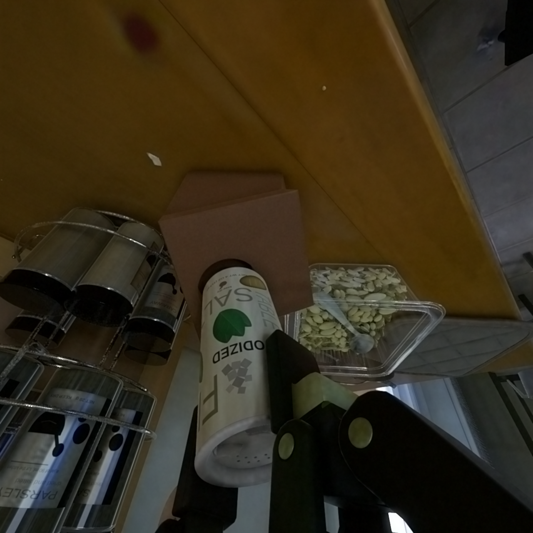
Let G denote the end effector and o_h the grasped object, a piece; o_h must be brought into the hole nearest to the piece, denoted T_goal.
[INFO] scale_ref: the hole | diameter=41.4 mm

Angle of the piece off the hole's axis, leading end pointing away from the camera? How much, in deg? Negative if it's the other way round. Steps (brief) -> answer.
If it were straight, the piece would be seen about 26° from end-on
It's seen about 35° from end-on
Its tail end leans 35 - 26 = 9° away from the camera, so its leading end points toward the camera
Answer: -9

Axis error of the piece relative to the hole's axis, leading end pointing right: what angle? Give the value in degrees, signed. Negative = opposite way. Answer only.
+9

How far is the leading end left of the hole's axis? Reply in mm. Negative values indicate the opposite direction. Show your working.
Leading end at [235, 293], hole at [230, 288]
Gap along the axis ≈ 8.4 mm
Pushed straight in, it lands at [233, 288]
Its miss has a component of 3.2 px right
Scale that way ≈ 1.52 px/mm
Offset = 3.2 / 1.52 = 2.1 mm
Answer: -2.1

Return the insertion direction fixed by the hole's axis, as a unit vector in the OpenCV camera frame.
[-0.29, -0.30, 0.91]

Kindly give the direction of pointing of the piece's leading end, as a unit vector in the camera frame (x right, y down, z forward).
[-0.19, -0.47, 0.86]
